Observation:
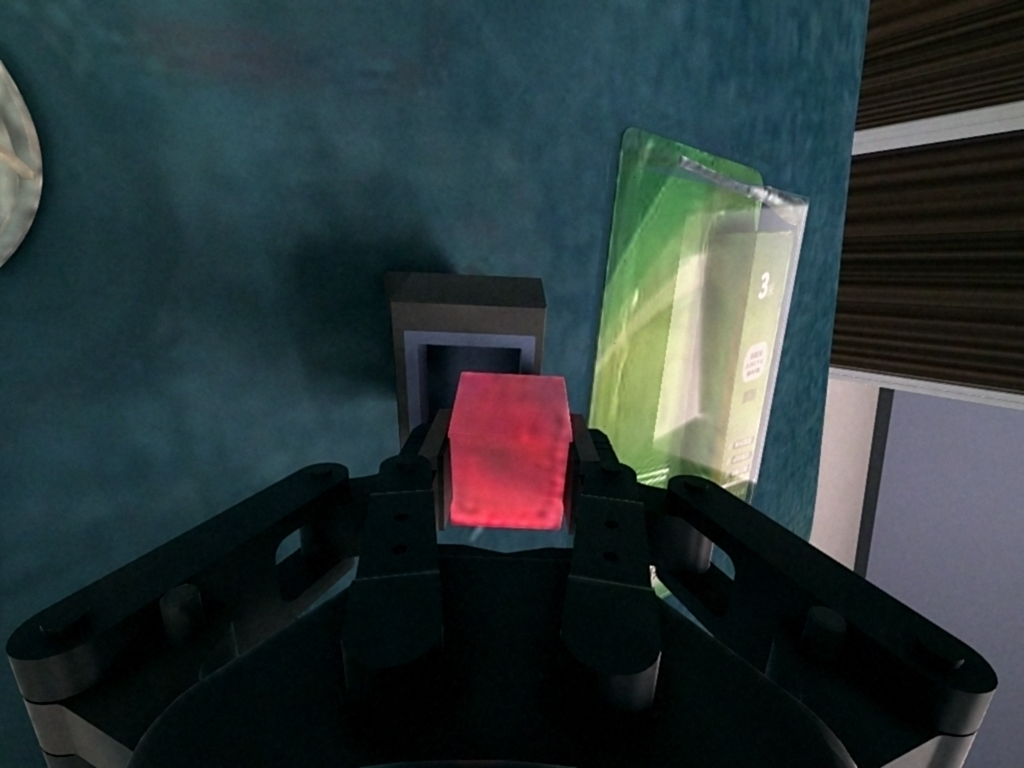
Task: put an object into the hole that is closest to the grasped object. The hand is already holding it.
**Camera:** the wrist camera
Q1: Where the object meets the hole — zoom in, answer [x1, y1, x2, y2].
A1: [340, 280, 680, 620]
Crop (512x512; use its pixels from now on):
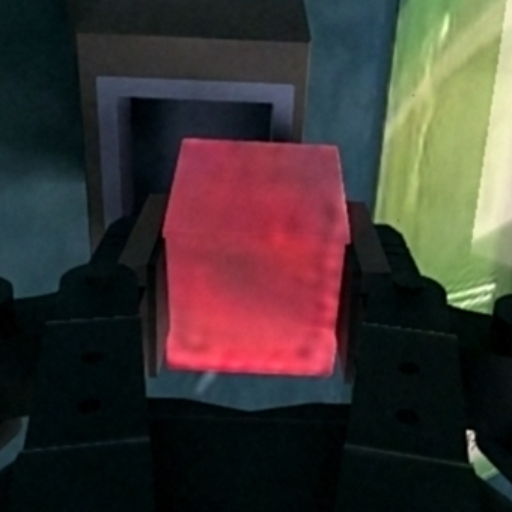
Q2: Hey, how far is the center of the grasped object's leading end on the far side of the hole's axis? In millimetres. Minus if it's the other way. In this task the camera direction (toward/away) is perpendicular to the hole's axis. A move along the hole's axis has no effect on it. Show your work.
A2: Leading end at (256, 207), hole at (195, 173)
Gap along the axis ≈ 5.3 mm
Pushed straight in, it lands at (257, 196)
Its miss has a component of 17.1 px to the far side
Scale that way ≈ 3.67 px/mm
Offset = 17.1 / 3.67 = 4.7 mm
Final answer: 4.7
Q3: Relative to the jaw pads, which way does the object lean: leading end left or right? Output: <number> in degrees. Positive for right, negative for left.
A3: 0
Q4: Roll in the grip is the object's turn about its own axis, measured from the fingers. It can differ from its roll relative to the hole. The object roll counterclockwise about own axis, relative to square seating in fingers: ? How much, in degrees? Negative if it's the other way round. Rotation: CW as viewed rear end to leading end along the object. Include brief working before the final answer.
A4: Across its leading end, its midline runs from (183, 204) to (330, 211)
Square in the fingers, that would run from (183, 205) to (330, 210)
So it's rolled about 1° clockwise
Final answer: -1
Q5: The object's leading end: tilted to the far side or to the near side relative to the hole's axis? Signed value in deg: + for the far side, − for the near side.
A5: -6
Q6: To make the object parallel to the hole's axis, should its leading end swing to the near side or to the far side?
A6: far side
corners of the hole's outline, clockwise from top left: (116, 96), (274, 102), (266, 243), (123, 237)
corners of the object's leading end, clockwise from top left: (182, 137), (337, 144), (323, 270), (184, 264)
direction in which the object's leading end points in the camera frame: [0.02, -0.52, 0.85]
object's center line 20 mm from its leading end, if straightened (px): (255, 255)
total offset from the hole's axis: 16.1 mm
